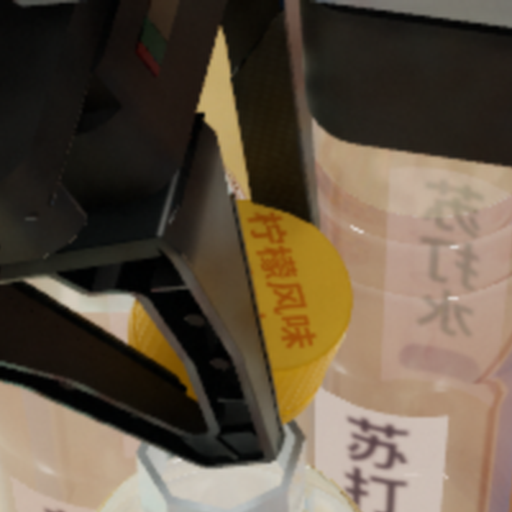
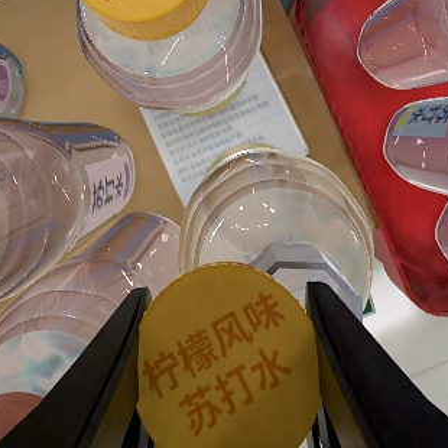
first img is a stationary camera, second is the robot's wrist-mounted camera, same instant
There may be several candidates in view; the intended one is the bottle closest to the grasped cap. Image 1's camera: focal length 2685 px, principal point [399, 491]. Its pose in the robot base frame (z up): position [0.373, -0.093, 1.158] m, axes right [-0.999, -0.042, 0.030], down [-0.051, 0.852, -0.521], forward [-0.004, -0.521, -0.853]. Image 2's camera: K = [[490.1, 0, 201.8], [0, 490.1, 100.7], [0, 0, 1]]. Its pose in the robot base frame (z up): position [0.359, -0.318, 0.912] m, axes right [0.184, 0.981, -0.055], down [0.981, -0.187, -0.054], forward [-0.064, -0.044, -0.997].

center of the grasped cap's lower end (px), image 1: [226, 345]
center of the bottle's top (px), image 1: [220, 445]
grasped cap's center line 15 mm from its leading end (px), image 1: [251, 295]
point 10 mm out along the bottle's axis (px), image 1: [219, 409]
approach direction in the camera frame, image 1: [-0.03, 0.52, 0.85]
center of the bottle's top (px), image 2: [301, 323]
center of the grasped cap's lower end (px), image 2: [227, 348]
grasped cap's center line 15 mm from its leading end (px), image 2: [226, 362]
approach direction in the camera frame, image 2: [0.06, 0.05, 1.00]
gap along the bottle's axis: 5 mm
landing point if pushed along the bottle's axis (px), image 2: [227, 336]
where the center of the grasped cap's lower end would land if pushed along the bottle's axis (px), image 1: [227, 364]

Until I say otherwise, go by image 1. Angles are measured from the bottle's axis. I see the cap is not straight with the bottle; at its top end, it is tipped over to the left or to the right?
It is tipped to the right.

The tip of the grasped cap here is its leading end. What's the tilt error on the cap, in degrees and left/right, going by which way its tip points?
15.3° left

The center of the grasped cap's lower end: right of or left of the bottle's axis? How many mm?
right, 2 mm

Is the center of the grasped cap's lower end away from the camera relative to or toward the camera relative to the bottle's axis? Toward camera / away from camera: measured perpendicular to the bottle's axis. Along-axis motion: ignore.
away

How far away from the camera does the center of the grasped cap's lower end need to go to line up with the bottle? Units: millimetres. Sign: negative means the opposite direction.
-15

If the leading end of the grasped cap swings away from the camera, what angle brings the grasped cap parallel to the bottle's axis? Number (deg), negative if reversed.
-4.6

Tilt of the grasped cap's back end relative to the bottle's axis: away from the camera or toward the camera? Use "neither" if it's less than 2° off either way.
toward
